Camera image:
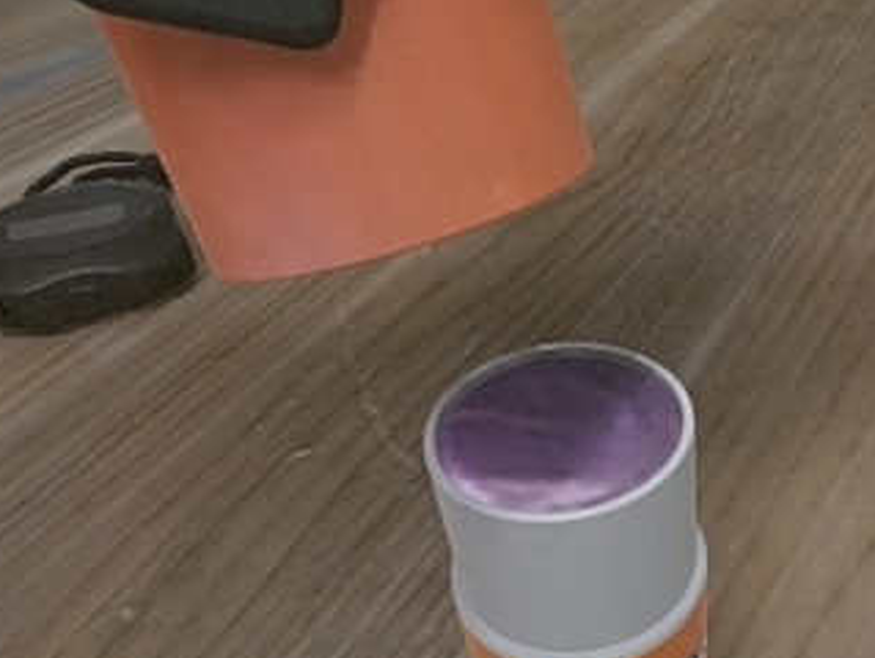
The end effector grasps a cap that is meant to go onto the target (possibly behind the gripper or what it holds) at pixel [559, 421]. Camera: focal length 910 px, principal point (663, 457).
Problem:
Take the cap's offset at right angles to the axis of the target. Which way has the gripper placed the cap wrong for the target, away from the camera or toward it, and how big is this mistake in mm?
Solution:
Toward the camera, 1.7 mm.
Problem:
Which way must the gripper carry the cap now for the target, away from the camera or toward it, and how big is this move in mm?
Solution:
Away from the camera, 1.7 mm.
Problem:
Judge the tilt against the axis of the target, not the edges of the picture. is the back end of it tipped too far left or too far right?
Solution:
left
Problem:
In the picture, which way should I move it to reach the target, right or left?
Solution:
right
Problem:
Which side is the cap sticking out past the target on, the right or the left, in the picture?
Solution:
left
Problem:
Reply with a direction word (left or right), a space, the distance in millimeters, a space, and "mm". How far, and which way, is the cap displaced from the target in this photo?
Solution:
left 8.4 mm
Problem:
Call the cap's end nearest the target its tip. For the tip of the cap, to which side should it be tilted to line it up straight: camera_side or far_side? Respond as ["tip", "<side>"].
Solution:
["tip", "far_side"]
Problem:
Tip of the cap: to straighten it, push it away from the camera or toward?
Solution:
Away
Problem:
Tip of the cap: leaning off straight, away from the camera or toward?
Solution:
Toward
